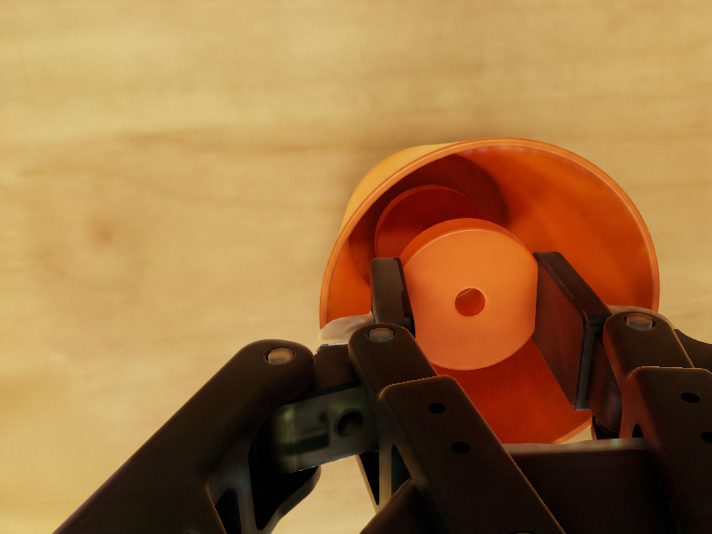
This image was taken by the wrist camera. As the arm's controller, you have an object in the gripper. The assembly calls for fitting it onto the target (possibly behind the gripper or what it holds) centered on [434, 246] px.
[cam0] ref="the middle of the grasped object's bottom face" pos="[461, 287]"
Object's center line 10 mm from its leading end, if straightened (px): [471, 300]
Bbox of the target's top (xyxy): [377, 190, 490, 301]
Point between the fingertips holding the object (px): [463, 289]
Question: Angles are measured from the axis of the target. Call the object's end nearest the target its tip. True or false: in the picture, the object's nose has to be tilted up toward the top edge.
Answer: False
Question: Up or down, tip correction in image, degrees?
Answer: Down 3°
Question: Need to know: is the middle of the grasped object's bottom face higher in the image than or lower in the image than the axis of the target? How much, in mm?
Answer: 1.0 mm higher
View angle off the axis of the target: 17°
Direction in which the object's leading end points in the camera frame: [-0.04, -0.32, 0.95]
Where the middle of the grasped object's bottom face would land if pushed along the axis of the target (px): [429, 243]
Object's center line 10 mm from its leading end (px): [469, 302]
